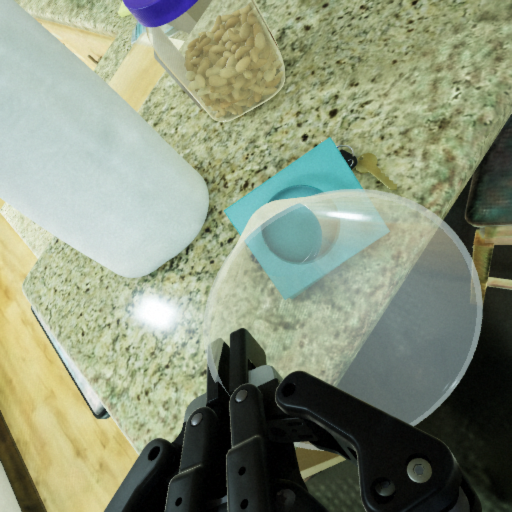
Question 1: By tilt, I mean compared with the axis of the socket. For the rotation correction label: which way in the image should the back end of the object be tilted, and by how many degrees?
Left, 4°
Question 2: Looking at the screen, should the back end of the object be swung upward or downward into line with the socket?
upward
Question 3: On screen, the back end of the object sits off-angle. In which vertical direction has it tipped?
Down
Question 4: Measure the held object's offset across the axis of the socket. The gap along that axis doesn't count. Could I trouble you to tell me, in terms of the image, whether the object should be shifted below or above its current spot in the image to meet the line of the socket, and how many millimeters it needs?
Above, 11 mm
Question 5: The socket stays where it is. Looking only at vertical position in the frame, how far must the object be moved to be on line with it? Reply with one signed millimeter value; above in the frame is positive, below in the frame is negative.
+11 mm
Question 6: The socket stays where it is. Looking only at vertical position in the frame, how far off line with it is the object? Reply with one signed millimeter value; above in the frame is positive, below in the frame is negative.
-11 mm
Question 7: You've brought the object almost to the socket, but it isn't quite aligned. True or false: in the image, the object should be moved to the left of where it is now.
False
